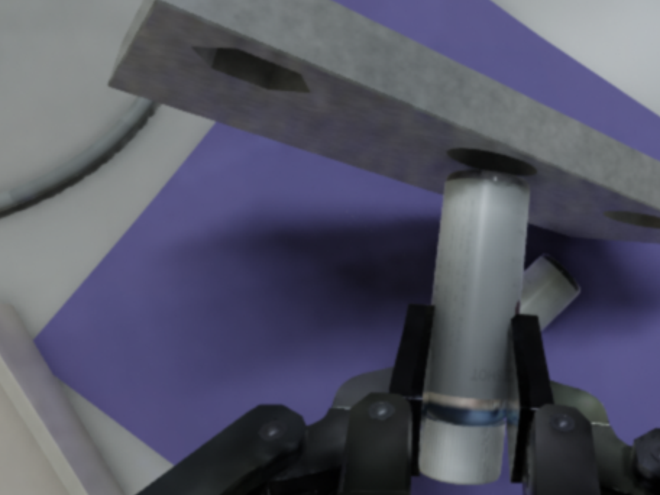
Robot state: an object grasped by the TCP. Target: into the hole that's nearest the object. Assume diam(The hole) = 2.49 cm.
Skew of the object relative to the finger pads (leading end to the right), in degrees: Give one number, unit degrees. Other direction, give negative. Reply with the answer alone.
2

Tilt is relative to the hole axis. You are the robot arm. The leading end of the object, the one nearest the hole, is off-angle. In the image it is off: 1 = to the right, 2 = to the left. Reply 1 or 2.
2

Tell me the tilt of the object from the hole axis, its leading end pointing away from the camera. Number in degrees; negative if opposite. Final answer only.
1

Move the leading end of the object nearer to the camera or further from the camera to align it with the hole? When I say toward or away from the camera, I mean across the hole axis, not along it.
nearer

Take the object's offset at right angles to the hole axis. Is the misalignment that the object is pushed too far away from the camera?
Yes
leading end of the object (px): (488, 178)
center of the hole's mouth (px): (491, 162)
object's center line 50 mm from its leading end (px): (470, 361)
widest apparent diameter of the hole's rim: 93 px
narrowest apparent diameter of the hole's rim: 20 px
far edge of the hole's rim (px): (489, 171)
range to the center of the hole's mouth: 16.0 cm
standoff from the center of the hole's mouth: 3.0 mm
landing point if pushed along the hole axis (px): (490, 168)
